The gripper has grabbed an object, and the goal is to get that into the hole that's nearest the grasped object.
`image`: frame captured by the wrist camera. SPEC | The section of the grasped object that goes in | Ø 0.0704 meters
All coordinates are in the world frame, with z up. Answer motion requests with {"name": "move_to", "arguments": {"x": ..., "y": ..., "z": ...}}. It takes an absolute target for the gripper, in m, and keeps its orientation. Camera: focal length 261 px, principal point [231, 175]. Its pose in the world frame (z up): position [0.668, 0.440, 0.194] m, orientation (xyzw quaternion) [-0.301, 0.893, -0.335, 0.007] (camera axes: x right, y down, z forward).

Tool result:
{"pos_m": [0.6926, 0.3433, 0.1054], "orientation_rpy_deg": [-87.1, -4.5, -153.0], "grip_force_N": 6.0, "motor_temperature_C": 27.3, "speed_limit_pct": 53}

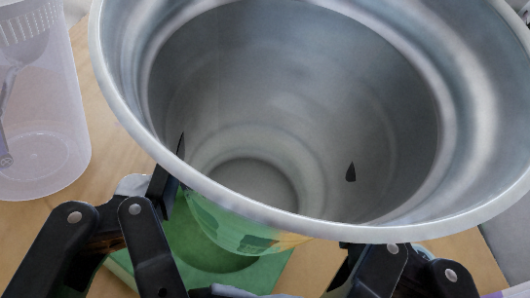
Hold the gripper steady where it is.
{"name": "move_to", "arguments": {"x": 0.6926, "y": 0.3433, "z": 0.1054}}
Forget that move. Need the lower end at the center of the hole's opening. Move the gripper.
{"name": "move_to", "arguments": {"x": 0.7044, "y": 0.3544, "z": 0.0892}}
